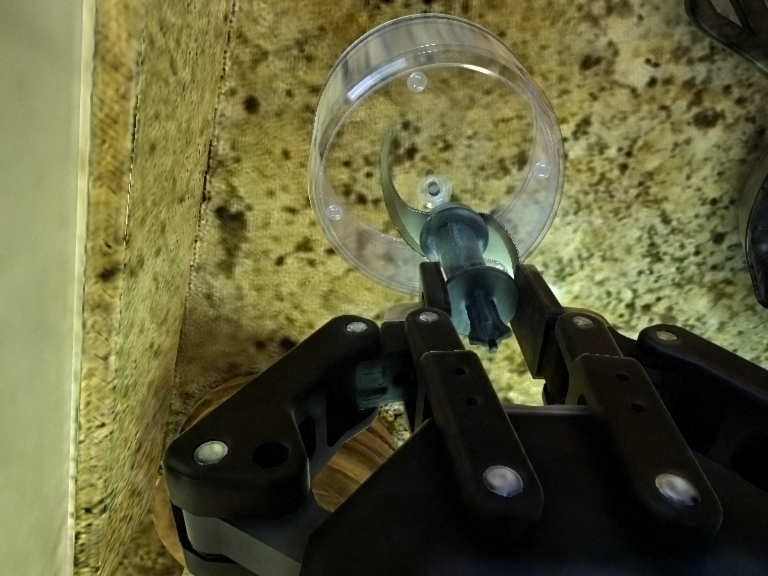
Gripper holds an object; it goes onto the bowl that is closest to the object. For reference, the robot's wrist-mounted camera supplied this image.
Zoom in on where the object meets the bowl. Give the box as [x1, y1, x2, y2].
[270, 10, 700, 440]
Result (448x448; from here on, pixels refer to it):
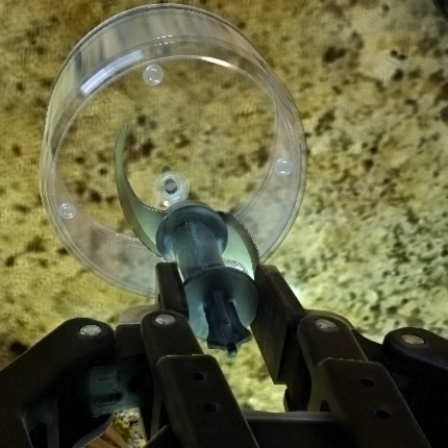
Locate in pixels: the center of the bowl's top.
[175, 189]
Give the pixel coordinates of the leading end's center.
[188, 228]
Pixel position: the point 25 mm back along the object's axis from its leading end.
[198, 258]
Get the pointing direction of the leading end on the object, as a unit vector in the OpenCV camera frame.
[-0.03, -0.54, 0.84]
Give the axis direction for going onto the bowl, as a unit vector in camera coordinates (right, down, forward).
[0.04, -0.48, 0.88]
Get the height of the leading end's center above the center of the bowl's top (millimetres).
6
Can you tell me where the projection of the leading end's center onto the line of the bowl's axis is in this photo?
[176, 194]
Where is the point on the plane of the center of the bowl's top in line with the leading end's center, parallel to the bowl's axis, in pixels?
[187, 223]
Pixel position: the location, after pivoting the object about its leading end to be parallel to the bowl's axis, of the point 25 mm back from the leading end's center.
[194, 253]
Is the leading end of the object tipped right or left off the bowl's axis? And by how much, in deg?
2.7° left
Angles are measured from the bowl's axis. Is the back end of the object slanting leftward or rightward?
It slants rightward.
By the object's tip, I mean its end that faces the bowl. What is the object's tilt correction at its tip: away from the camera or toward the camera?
The tip needs 5.0° away from the camera.
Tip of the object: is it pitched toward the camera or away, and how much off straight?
Toward, 5.0°
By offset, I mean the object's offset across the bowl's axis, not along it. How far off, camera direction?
16 mm too far from the camera.
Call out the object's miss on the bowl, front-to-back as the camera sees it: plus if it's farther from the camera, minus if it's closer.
+16 mm
